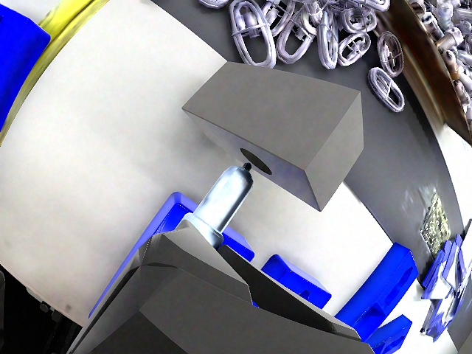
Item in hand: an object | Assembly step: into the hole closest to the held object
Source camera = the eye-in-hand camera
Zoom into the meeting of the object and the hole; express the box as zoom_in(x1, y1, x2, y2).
zoom_in(160, 90, 300, 230)
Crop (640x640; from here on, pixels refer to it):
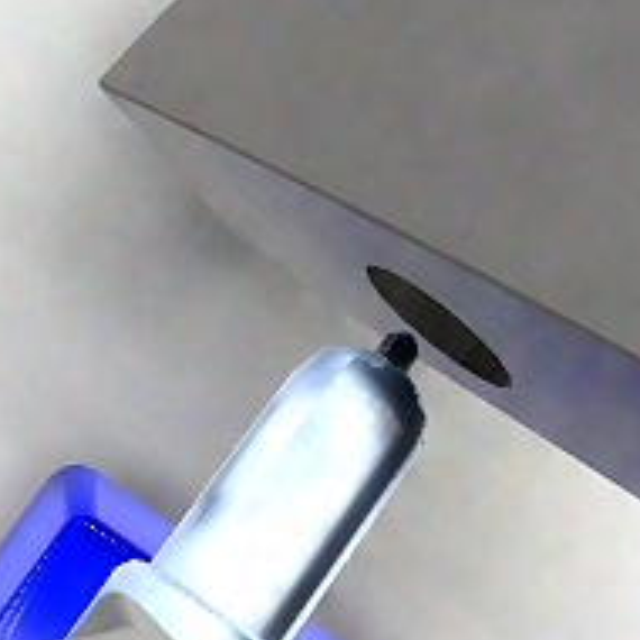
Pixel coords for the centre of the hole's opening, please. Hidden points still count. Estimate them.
[437, 327]
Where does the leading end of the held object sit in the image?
[409, 336]
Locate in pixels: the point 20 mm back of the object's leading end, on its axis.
[318, 463]
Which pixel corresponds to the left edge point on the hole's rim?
[365, 267]
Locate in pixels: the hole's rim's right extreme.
[510, 387]
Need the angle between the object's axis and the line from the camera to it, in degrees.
70
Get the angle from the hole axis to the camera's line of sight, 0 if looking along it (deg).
78
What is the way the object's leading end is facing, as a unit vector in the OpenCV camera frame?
[0.56, -0.78, 0.26]
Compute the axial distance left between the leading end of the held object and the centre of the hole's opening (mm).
4
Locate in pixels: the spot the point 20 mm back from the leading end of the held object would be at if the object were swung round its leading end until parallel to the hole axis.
[307, 459]
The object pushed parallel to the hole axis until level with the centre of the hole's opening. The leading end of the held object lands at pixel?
[428, 313]
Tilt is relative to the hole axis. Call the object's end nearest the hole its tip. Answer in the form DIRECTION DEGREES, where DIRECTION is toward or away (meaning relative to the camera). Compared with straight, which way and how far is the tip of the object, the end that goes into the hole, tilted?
away 10
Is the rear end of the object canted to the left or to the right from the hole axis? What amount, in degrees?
4° right
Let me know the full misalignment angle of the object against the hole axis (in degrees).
10
